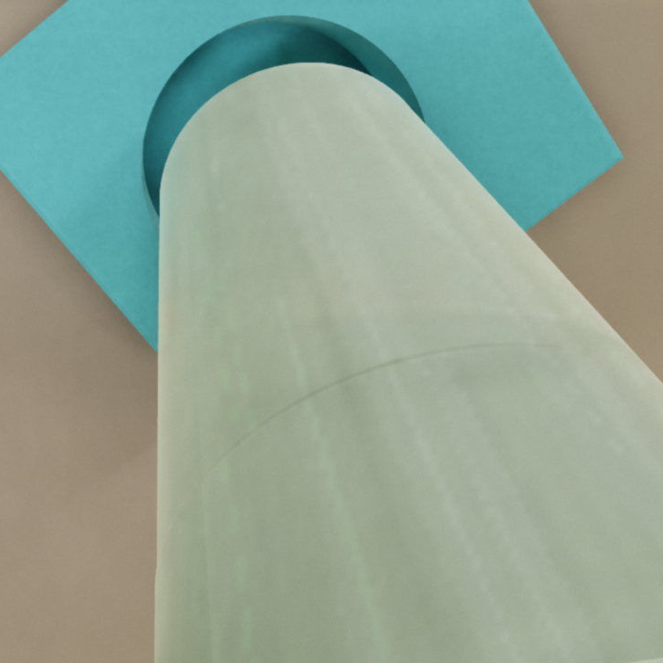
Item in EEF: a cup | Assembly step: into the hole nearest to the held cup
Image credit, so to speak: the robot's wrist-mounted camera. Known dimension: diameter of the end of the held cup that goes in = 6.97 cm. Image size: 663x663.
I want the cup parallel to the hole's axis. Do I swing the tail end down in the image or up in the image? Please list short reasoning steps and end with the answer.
Leading end at (295, 192)
50 mm back along its center line: (341, 315)
If it were straight, that would be at (335, 225)
The difference has a component of 94.2 px down in the image
At about 5.13 px/mm, that's 94.2 / 5.13 = 18.4 mm
Its tail end leans asin(18.4 / 50) = 22° that way, so its leading end points up in the image
=> up
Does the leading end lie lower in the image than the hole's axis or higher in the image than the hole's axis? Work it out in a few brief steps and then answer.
Leading end at (295, 192), hole at (287, 169)
Gap along the axis ≈ 12.1 mm
Pushed straight in, it lands at (288, 186)
Its miss has a component of 16.4 px down in the image
Scale that way ≈ 4.04 px/mm
Offset = 16.4 / 4.04 = 4.1 mm
=> lower
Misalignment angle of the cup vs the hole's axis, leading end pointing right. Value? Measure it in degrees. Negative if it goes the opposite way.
-3
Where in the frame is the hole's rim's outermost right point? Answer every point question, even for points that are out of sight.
(429, 168)
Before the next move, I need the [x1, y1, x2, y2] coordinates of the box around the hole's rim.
[141, 16, 429, 310]
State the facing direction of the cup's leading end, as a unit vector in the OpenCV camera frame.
[-0.14, -0.62, 0.77]
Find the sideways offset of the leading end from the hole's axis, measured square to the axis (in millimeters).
4.1
